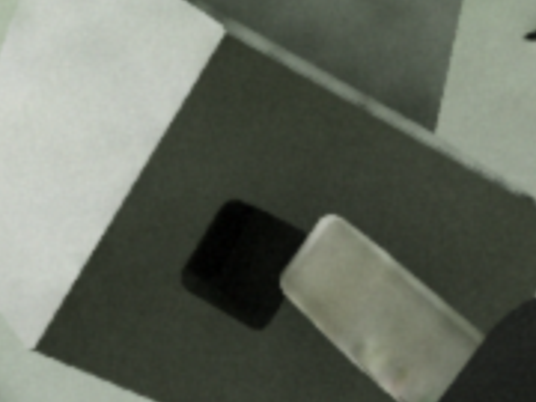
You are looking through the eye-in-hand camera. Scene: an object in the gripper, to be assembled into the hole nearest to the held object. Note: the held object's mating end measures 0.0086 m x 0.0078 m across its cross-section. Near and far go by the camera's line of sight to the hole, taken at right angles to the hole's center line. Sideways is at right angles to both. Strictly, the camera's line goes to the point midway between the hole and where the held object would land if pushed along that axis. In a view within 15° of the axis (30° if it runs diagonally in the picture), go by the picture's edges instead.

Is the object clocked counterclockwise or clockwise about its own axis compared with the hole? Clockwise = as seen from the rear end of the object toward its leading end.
Clockwise
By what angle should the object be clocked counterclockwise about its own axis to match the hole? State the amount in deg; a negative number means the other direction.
+7
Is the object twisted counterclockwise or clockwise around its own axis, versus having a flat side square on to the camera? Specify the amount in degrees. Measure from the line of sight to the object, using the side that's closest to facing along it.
Counterclockwise, 5°
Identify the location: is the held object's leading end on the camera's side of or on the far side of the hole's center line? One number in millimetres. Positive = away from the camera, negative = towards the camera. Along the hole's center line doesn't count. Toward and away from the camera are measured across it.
-5.1
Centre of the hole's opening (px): [246, 264]
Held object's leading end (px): [311, 253]
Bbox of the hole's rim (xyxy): [181, 200, 311, 329]
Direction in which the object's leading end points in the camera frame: [-0.51, -0.17, 0.85]
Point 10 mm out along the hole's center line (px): [292, 306]
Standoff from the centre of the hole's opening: 14.8 mm
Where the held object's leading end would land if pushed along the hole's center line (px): [241, 194]
